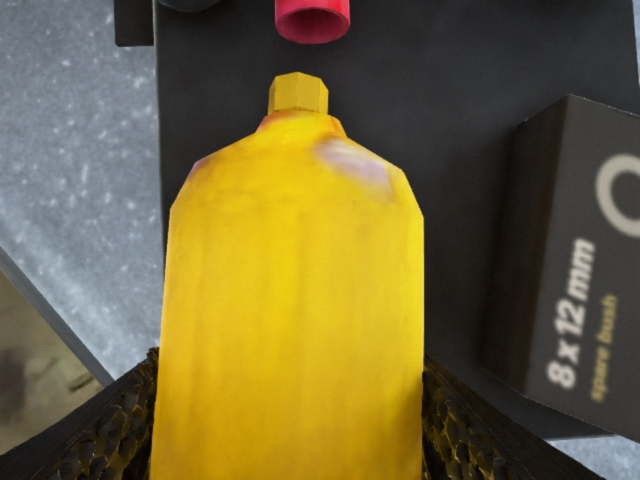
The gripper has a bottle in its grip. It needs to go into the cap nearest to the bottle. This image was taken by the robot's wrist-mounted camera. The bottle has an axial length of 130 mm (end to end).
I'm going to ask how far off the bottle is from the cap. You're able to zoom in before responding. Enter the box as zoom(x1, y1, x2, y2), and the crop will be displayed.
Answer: zoom(170, 0, 480, 310)
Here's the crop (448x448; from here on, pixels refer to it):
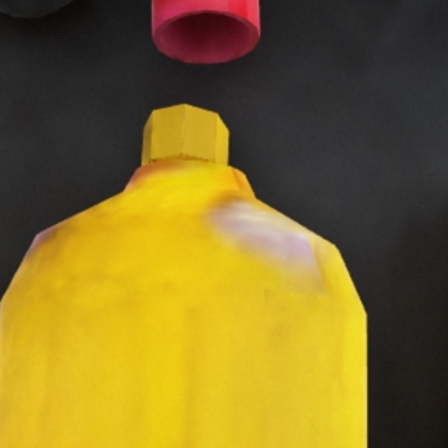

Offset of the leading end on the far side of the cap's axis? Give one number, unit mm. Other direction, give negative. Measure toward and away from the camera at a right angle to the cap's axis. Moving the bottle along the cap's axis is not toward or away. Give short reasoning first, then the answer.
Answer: Leading end at (186, 129), cap at (206, 38)
Gap along the axis ≈ 17.7 mm
Pushed straight in, it lands at (185, 29)
Its miss has a component of 8.5 px nearer to the camera
Scale that way ≈ 2.92 px/mm
Offset = 8.5 / 2.92 = 2.9 mm
Answer: -2.9

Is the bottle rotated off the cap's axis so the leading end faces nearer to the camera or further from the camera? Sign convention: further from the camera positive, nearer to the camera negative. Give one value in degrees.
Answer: 12
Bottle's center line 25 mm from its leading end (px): (179, 261)
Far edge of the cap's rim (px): (205, 60)
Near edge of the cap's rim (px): (206, 12)
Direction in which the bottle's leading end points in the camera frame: [0.04, -0.99, 0.16]
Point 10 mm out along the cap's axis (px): (206, 93)
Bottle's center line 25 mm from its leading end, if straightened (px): (187, 267)
